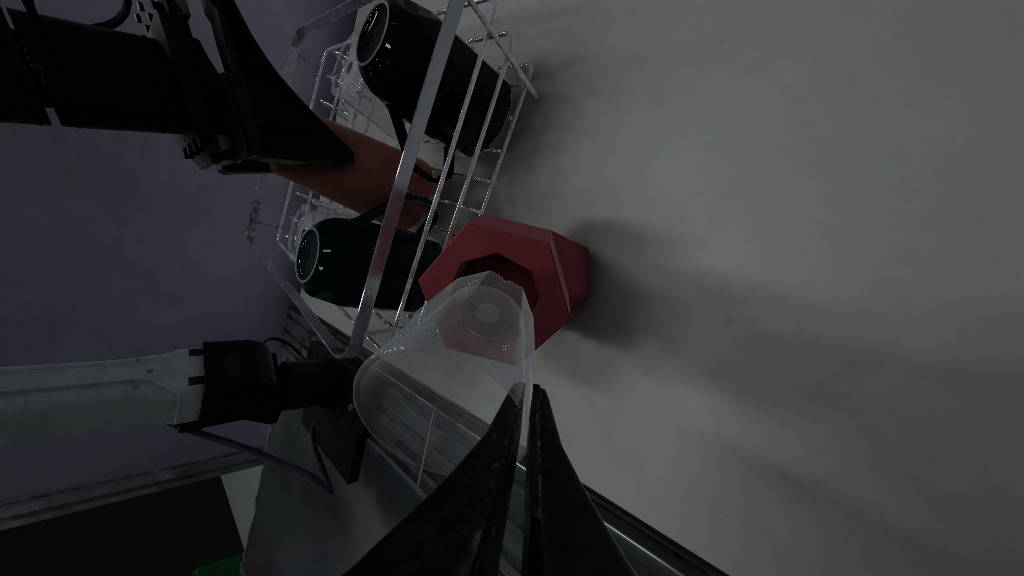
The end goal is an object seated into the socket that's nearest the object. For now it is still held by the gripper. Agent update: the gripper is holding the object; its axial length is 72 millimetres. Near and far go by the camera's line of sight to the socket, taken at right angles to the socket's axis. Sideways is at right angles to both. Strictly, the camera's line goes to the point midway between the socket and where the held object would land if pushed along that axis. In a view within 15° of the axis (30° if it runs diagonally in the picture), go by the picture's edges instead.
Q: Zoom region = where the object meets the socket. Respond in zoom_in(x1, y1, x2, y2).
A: zoom_in(320, 220, 640, 540)
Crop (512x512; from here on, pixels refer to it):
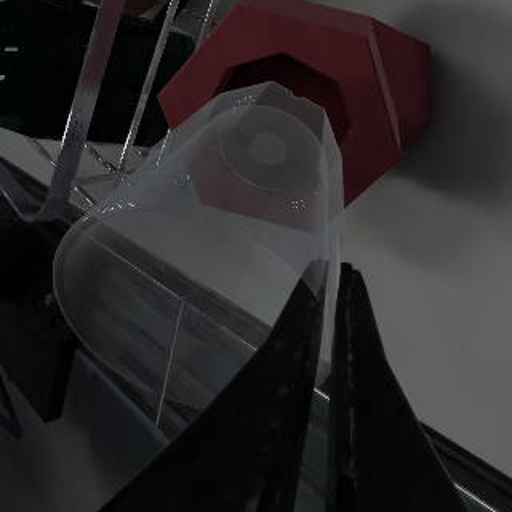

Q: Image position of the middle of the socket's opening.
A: [277, 127]

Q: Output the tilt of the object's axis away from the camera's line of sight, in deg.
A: 35.6 degrees

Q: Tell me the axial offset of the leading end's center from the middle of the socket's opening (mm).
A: 15.0 mm

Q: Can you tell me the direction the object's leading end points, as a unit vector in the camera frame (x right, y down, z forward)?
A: [0.18, -0.47, 0.86]

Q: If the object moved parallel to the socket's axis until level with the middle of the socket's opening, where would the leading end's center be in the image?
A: [278, 128]

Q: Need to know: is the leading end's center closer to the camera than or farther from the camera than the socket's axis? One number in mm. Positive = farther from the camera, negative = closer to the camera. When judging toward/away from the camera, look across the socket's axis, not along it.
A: 0.2

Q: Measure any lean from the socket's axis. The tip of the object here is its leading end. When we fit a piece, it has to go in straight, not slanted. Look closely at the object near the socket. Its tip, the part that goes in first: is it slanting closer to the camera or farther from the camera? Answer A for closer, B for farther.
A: A

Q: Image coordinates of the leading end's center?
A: [270, 144]

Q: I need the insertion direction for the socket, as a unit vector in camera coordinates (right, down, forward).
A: [0.13, -0.32, 0.94]

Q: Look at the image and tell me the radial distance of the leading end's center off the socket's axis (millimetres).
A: 0.6 mm

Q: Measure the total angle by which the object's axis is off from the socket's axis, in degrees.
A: 10.1 degrees
